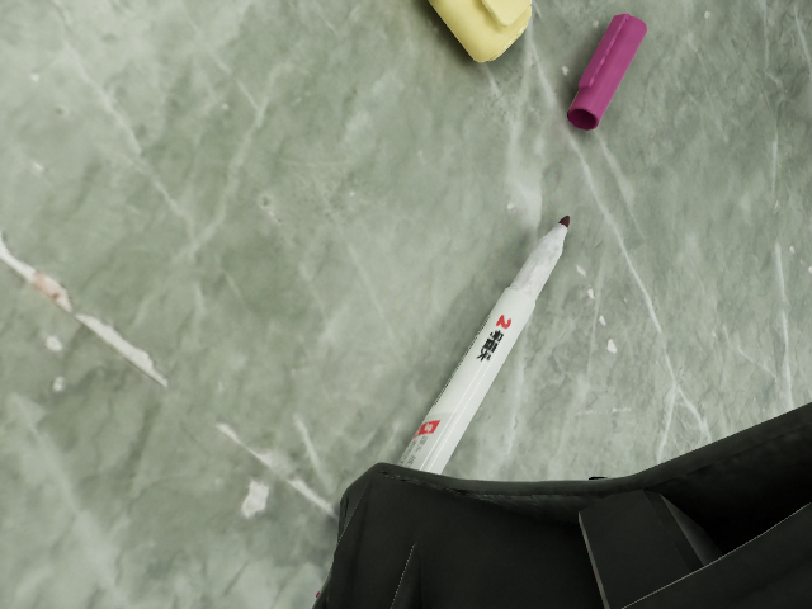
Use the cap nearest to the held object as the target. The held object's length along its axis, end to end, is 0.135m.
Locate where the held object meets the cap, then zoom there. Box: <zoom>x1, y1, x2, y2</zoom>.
<zoom>430, 70, 710, 350</zoom>
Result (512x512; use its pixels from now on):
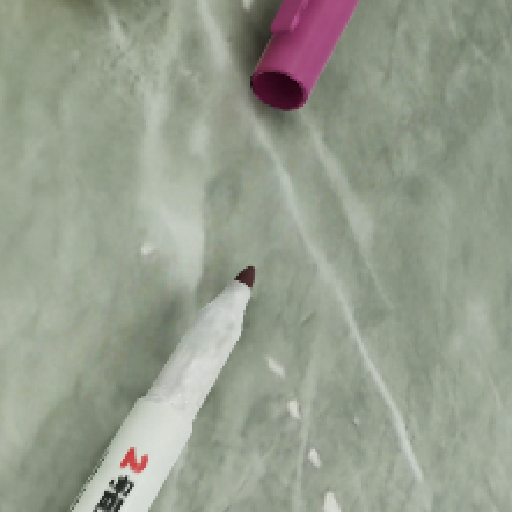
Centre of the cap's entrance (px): (278, 90)
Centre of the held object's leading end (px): (252, 267)
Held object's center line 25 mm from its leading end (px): (190, 371)
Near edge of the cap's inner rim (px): (285, 74)
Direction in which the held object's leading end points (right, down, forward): [0.52, -0.75, 0.41]
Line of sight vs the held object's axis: 50 deg
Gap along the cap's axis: 32.8 mm
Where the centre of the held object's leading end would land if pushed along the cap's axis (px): (326, 119)
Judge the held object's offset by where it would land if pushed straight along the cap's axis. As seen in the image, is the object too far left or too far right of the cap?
Too far right
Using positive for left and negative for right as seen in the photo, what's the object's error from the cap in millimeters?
-10.0 mm
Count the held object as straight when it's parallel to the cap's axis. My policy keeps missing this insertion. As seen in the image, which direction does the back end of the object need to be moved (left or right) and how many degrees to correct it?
Right, 4 degrees
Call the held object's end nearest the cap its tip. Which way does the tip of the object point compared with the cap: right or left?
Right
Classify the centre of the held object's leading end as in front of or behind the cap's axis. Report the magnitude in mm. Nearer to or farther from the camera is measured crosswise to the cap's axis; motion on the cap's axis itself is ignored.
2.1 mm behind
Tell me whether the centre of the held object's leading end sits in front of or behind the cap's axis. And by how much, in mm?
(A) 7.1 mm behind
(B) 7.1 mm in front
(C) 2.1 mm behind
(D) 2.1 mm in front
C
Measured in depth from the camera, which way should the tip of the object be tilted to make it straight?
Toward the camera
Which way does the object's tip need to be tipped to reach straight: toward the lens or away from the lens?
Toward the lens, by 12°.
